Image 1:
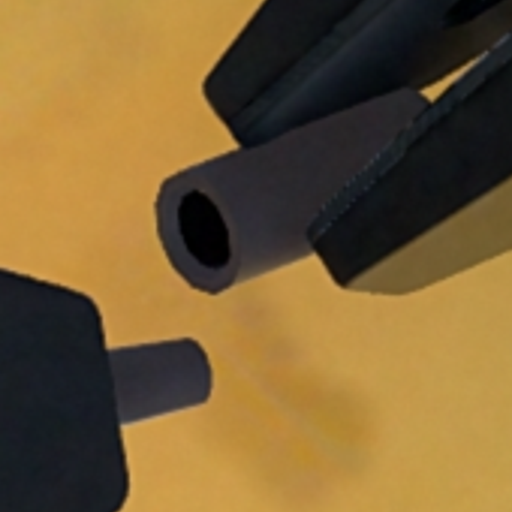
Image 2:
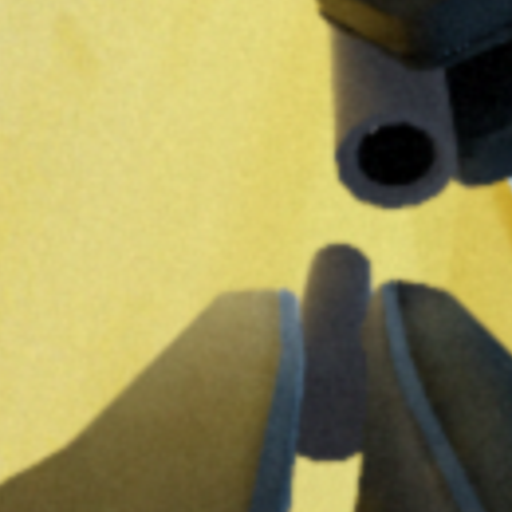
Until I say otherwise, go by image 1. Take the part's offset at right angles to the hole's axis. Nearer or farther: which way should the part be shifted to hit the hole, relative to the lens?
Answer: Nearer
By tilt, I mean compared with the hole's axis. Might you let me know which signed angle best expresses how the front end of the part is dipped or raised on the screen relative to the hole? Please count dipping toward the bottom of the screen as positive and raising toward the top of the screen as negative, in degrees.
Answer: +9°
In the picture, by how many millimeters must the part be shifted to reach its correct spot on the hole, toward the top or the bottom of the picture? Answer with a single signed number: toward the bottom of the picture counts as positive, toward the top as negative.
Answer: -8.3 mm
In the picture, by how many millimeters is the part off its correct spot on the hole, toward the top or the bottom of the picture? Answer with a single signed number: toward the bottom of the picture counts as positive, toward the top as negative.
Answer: +8.3 mm
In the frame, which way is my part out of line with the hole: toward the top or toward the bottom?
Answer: bottom
